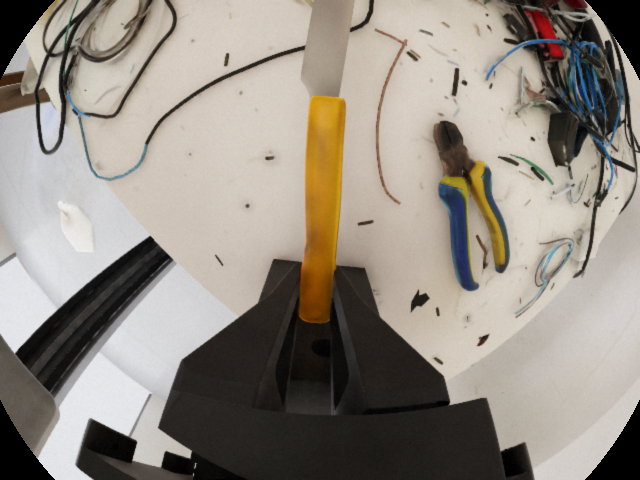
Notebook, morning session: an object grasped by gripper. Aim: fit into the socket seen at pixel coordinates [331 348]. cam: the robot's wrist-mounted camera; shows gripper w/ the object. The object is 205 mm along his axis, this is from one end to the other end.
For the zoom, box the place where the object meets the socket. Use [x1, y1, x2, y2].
[190, 190, 430, 430]
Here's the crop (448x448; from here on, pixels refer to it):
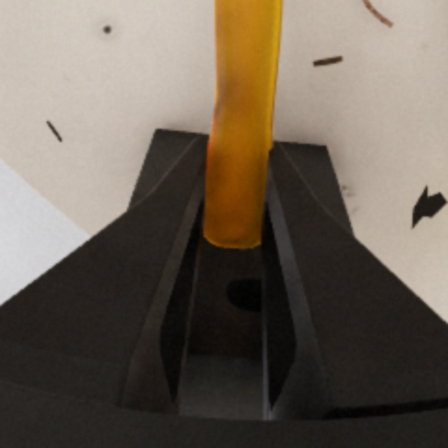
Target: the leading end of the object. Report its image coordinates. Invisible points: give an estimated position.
(233, 241)
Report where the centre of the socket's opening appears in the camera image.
(263, 295)
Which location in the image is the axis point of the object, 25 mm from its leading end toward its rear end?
(238, 166)
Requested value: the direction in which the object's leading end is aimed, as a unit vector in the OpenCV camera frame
[-0.06, 0.92, 0.40]
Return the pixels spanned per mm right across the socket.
3.7
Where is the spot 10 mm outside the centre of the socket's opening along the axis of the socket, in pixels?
(268, 270)
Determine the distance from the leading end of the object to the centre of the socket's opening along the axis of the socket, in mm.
8.2
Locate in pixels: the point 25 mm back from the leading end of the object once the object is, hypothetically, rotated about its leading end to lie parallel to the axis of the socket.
(244, 166)
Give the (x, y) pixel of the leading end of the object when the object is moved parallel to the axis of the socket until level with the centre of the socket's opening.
(230, 262)
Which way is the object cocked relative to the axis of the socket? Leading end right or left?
Right
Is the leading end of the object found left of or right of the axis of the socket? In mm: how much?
10.4 mm left
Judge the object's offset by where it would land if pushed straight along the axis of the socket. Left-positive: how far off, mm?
10.4 mm
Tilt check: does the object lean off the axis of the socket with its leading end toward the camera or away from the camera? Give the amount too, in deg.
0.5° away
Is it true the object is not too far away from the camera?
No
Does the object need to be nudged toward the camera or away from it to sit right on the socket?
Toward it
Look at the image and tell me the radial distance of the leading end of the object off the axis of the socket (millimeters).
14.9
